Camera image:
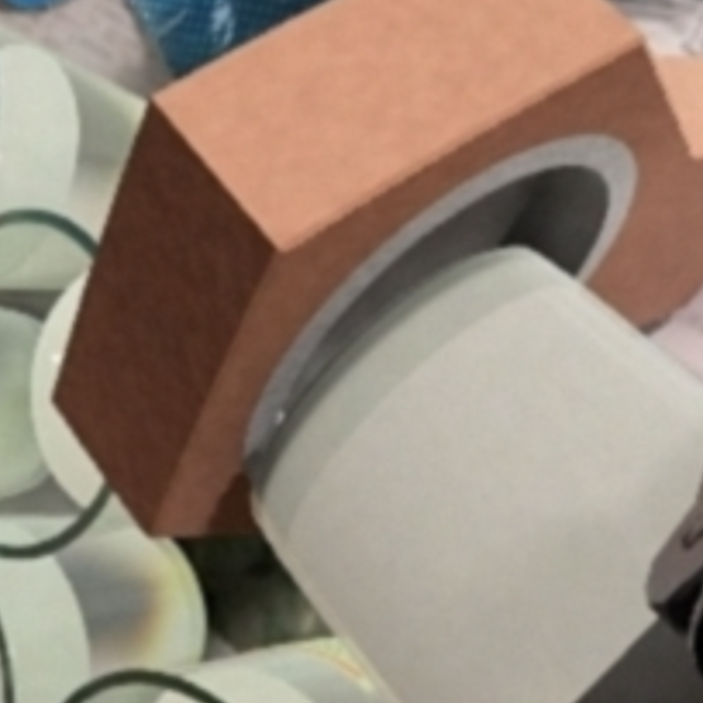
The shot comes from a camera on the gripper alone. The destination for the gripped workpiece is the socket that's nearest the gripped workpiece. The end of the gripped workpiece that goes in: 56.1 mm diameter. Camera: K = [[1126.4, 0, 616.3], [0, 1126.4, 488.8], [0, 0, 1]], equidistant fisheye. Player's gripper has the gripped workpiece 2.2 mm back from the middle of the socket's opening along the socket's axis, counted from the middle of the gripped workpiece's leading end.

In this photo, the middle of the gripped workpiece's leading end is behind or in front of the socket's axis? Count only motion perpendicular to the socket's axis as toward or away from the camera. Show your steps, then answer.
Leading end at [395, 385], socket at [450, 326]
Gap along the axis ≈ 2.2 mm
Pushed straight in, it lands at [385, 373]
Its miss has a component of 7.3 px toward the viewer
Scale that way ≈ 2.43 px/mm
Offset = 7.3 / 2.43 = 3.0 mm
Answer: In front

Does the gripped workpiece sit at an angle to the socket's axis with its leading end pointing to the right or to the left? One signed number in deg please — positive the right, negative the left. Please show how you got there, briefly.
Leading end at [395, 385]
30 mm back along its center line: [544, 542]
If it were straight, that would be at [537, 548]
The difference has a component of 8.7 px to the right
At about 7.56 px/mm, that's 8.7 / 7.56 = 1.2 mm
Its tail end leans asin(1.2 / 30) = 2° that way, so its leading end points to the left
Answer: -2

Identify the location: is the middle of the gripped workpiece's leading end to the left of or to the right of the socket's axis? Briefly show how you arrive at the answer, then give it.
Leading end at [395, 385], socket at [450, 326]
Gap along the axis ≈ 2.2 mm
Pushed straight in, it lands at [385, 373]
Its miss has a component of 79.6 px to the left
Scale that way ≈ 7.19 px/mm
Offset = 79.6 / 7.19 = 11.1 mm
Answer: Left

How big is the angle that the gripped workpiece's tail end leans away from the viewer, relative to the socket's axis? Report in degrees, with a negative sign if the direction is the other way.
1

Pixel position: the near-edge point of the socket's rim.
[399, 255]

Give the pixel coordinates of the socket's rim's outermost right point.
[608, 190]

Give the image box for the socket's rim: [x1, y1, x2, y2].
[276, 165, 609, 471]

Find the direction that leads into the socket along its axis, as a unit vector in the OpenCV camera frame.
[-0.67, -0.73, 0.14]

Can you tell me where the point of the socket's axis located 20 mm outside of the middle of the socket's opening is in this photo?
[542, 429]
